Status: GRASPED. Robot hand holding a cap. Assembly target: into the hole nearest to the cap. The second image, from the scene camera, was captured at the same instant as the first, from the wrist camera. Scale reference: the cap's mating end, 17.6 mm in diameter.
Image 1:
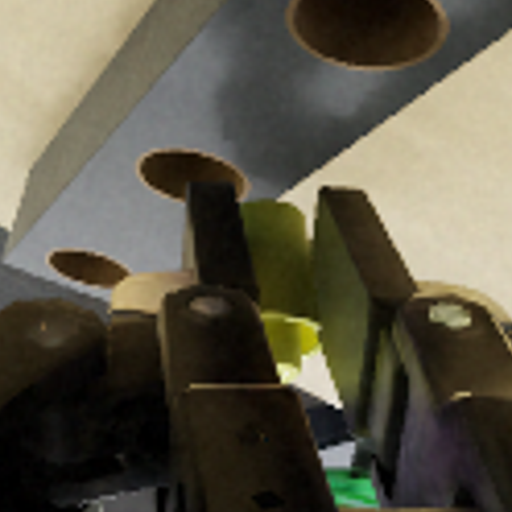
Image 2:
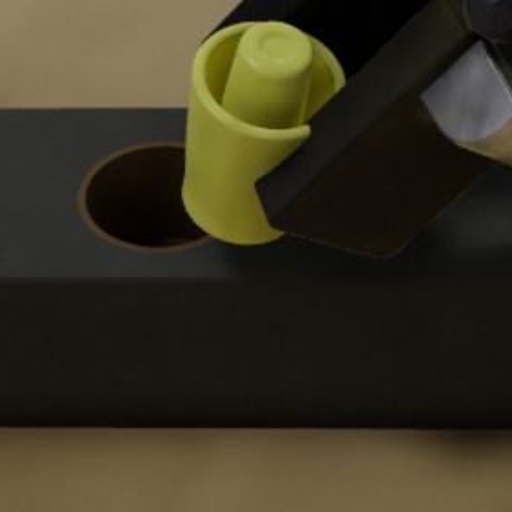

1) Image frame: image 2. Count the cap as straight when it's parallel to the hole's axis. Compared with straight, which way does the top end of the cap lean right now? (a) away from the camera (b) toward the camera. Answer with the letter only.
b

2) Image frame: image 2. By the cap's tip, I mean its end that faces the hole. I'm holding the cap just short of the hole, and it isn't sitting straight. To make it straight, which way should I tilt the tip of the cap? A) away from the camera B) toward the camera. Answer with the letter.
B

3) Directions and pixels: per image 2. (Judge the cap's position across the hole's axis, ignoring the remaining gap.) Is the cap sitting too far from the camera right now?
No

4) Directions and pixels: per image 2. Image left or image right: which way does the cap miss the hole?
Image right

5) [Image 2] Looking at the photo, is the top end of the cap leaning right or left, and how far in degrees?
Right, 9.9°

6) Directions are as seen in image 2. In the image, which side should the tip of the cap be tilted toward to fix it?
Right
